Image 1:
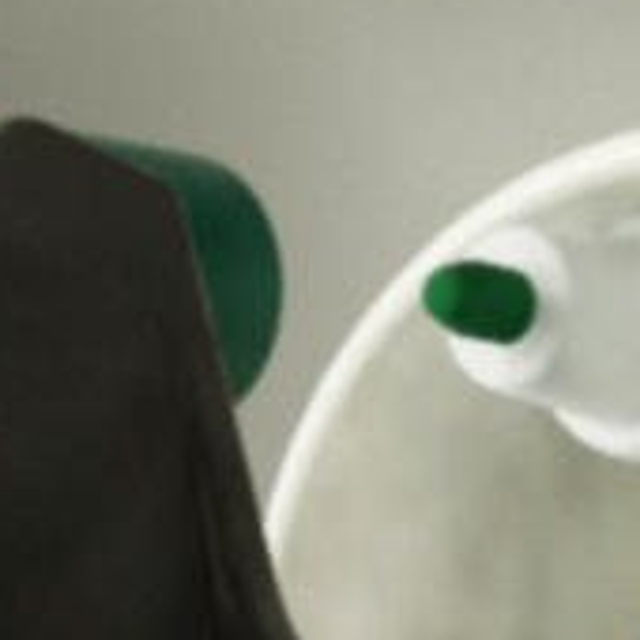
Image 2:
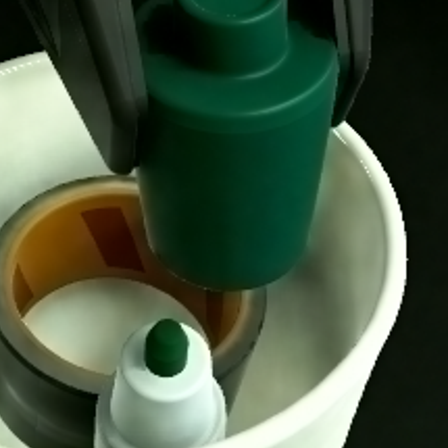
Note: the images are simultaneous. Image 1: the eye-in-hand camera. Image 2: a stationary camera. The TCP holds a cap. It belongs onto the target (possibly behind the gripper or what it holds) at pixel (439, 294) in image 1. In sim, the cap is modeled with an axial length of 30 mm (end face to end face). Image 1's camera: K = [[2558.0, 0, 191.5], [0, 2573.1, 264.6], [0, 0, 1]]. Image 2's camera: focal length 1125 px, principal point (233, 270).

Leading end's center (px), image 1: (182, 292)
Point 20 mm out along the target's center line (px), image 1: (234, 280)
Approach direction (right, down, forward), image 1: [0.68, 0.05, 0.73]
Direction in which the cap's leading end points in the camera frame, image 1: [0.66, 0.04, 0.75]
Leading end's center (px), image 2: (227, 229)
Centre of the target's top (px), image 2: (167, 328)
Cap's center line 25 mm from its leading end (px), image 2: (234, 37)
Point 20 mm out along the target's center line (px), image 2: (166, 213)
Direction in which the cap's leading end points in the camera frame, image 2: [-0.03, 0.64, 0.77]
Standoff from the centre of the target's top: 18 mm
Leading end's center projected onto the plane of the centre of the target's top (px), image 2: (221, 330)
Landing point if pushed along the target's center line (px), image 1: (363, 303)
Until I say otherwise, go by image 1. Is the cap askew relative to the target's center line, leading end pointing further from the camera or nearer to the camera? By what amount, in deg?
Further, 1°
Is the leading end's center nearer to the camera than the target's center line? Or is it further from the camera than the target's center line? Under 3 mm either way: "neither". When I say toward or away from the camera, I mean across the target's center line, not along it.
Further
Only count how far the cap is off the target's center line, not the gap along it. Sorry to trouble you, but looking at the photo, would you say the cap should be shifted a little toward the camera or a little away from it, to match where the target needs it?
toward
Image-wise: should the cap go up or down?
Up
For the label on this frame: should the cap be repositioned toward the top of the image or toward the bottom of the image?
Top
